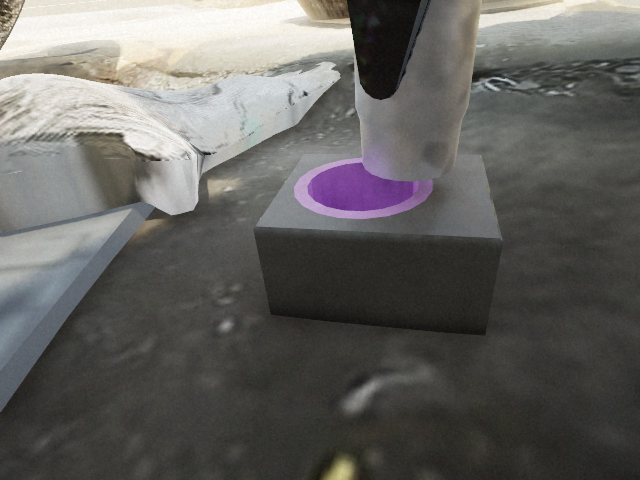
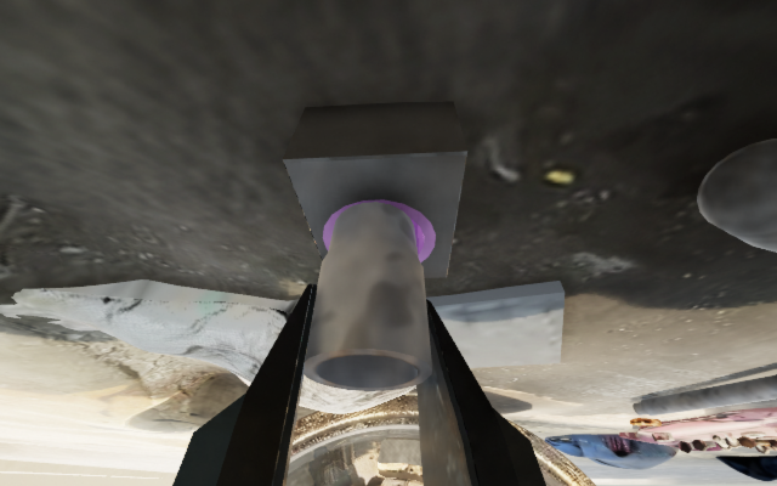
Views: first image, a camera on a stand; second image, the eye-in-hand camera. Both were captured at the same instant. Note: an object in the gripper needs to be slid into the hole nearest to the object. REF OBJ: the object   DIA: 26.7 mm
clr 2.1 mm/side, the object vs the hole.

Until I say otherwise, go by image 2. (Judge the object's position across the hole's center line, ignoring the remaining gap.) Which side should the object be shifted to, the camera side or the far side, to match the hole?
The far side, 12.3 mm.
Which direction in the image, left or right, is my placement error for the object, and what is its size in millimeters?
Left, 1.7 mm
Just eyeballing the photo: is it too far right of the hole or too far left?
It's too far left.
